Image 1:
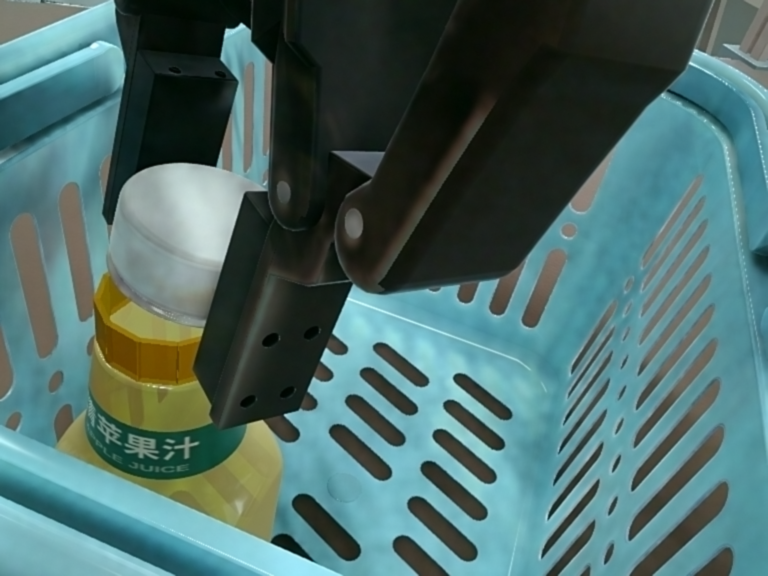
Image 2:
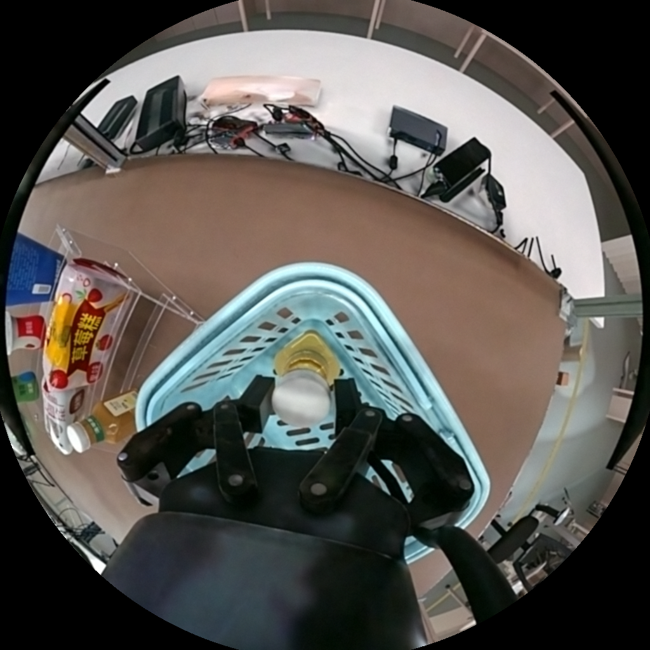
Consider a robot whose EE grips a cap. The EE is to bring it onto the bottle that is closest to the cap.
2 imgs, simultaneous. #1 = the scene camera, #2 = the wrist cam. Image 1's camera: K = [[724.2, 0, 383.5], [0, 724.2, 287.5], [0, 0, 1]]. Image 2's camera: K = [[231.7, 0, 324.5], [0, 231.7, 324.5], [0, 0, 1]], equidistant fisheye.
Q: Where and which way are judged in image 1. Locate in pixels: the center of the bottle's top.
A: (171, 295)

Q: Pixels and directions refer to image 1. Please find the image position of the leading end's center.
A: (196, 270)

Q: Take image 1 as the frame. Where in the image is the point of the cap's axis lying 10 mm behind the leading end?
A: (206, 235)

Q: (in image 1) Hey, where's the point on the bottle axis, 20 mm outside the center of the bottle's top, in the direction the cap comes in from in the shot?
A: (173, 224)

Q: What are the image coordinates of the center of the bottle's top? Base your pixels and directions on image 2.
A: (304, 383)

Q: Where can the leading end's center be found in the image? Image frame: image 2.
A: (303, 393)

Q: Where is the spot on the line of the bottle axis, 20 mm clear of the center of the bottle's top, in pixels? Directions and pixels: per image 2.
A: (303, 391)

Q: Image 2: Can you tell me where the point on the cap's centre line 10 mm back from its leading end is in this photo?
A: (301, 399)

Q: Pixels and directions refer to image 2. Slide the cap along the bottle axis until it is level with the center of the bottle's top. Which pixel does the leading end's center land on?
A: (303, 390)

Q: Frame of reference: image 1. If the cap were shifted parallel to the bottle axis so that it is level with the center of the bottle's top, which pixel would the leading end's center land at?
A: (195, 291)

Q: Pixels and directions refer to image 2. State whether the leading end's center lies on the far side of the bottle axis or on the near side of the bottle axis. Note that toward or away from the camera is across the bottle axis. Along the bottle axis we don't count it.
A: Far side

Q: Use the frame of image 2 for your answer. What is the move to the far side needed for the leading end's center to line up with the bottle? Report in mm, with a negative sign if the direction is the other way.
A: -5.6

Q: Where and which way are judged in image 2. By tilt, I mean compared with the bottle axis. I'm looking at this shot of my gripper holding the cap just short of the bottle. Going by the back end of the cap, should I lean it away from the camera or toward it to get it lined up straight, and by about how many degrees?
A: Toward the camera, 9°

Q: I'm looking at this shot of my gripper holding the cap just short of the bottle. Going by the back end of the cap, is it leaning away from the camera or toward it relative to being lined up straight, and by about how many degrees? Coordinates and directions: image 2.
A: Away from the camera, 9°

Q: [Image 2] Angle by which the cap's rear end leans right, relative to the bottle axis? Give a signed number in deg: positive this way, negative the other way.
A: -2

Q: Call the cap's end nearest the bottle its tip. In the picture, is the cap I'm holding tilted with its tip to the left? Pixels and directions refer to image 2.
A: No
